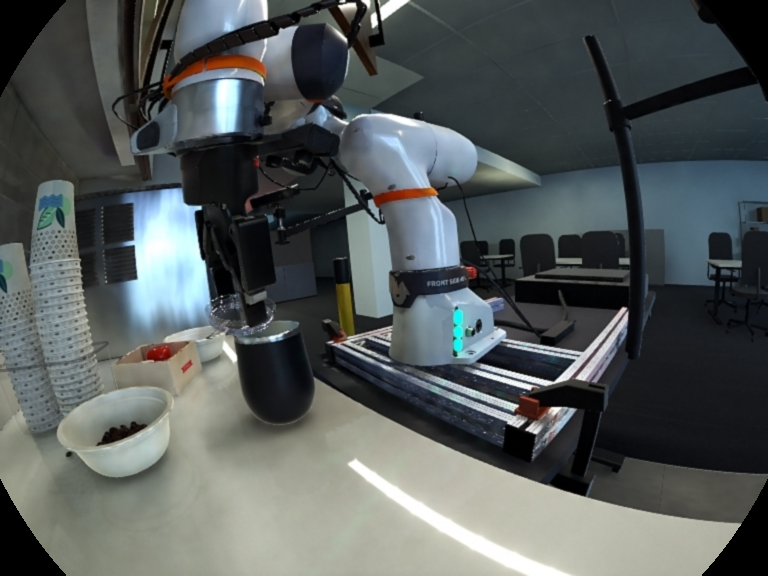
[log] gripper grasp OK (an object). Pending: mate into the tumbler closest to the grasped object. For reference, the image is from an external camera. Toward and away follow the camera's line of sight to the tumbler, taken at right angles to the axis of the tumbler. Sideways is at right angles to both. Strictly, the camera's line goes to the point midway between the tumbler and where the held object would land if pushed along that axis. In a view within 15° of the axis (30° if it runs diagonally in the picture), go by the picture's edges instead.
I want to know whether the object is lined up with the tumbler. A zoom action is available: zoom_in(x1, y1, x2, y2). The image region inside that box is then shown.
zoom_in(130, 210, 320, 400)
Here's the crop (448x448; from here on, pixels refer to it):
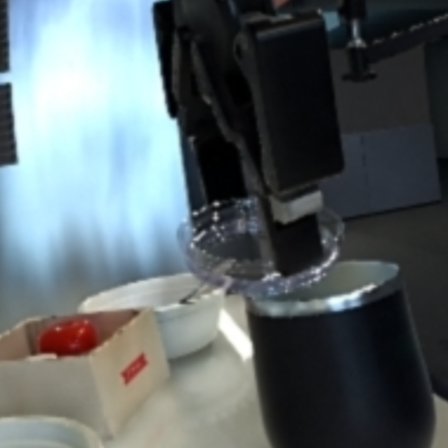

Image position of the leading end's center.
[262, 261]

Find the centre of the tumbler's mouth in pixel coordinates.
[322, 279]

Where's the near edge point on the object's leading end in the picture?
[263, 296]

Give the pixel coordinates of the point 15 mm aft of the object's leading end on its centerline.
[260, 231]

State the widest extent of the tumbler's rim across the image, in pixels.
151 px

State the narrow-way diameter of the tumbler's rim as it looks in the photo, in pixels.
32 px

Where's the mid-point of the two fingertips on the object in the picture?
[264, 255]

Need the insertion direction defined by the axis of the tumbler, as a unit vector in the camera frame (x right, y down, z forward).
[0.09, 0.99, 0.12]

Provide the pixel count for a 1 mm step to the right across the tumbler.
2.0

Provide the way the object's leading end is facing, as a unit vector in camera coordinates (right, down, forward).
[-0.13, 0.95, 0.30]

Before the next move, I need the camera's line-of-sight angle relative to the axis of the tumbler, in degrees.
78°

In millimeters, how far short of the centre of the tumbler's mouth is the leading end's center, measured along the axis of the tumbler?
14.9 mm

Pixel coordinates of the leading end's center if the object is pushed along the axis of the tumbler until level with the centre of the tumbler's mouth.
[268, 292]

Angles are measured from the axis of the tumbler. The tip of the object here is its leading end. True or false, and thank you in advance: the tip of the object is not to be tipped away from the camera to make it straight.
True

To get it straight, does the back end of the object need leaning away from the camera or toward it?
Away from the camera

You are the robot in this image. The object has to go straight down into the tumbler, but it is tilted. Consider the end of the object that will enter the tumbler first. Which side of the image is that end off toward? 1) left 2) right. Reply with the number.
1

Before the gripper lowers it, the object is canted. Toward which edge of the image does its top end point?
Right

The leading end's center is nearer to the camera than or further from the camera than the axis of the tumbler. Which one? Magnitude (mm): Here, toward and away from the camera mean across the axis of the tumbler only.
Unclear from this view: somewhere between 23.0 mm nearer and 0.0 mm. I'd look again from closer, or from another side.
